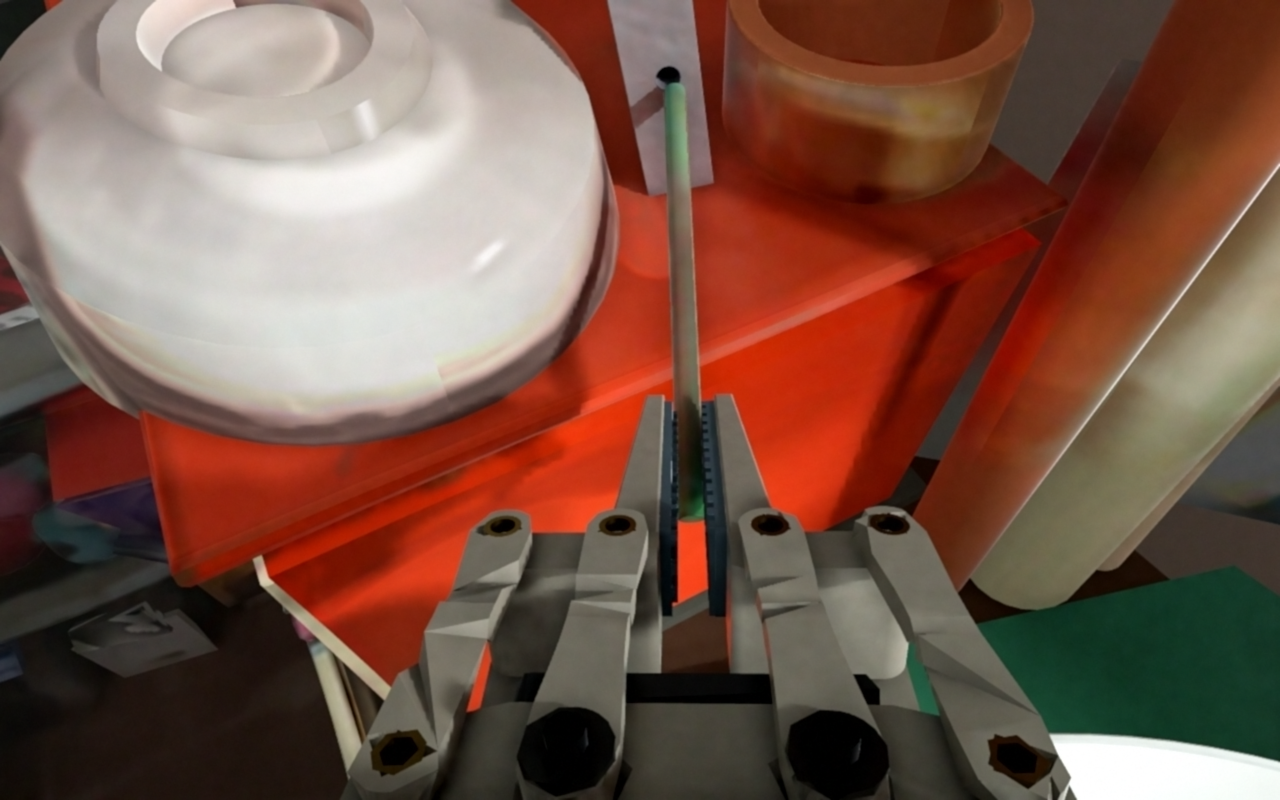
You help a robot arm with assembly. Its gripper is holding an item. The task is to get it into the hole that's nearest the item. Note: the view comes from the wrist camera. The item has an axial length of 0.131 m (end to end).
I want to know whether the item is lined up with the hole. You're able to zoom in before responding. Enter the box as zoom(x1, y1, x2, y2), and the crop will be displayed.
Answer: zoom(600, 40, 730, 170)
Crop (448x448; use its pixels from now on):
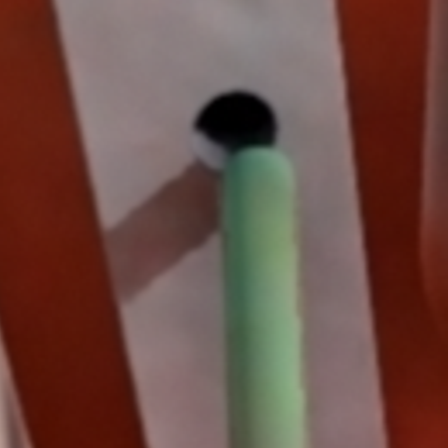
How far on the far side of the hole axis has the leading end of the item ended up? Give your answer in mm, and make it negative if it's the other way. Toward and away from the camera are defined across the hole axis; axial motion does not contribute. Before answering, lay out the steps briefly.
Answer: Leading end at [256, 175], hole at [234, 132]
Gap along the axis ≈ 2.0 mm
Pushed straight in, it lands at [253, 161]
Its miss has a component of 33.7 px farther from the camera
Scale that way ≈ 10.24 px/mm
Offset = 33.7 / 10.24 = 3.3 mm
Final answer: 3.3
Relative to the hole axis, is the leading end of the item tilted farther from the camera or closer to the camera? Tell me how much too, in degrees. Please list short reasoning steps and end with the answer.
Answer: Leading end at [256, 175]
20 mm back along its center line: [264, 358]
If it were straight, that would be at [290, 318]
The difference has a component of 35.7 px farther from the camera
At about 9.95 px/mm, that's 35.7 / 9.95 = 3.6 mm
Its rear end leans asin(3.6 / 20) = 10° that way, so its leading end points closer to the camera
Final answer: 10° closer
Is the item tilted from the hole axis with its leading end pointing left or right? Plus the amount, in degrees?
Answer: 8° right
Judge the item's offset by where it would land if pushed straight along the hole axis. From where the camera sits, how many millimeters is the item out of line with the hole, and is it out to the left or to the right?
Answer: 1.0 mm, to the right
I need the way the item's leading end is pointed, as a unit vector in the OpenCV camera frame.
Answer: [-0.02, -0.92, 0.38]
